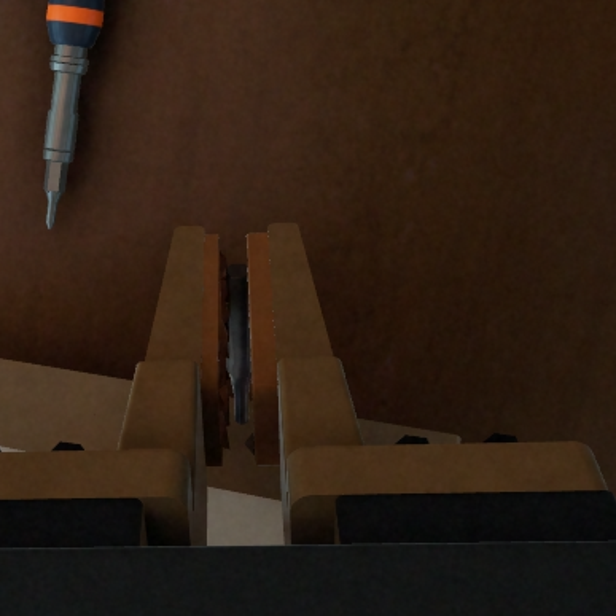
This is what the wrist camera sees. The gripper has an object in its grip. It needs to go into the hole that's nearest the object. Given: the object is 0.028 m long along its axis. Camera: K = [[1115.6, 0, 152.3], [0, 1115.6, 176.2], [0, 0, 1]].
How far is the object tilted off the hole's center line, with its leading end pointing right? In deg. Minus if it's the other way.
0
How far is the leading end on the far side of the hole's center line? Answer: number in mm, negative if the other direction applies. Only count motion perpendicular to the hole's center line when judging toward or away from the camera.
+1.9
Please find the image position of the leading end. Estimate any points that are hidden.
(242, 421)
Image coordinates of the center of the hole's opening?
(262, 443)
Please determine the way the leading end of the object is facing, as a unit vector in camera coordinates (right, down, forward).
[0.06, 0.88, 0.48]
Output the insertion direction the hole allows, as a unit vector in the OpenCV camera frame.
[0.07, 0.87, 0.49]
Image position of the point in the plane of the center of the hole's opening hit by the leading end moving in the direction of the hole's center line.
(242, 435)
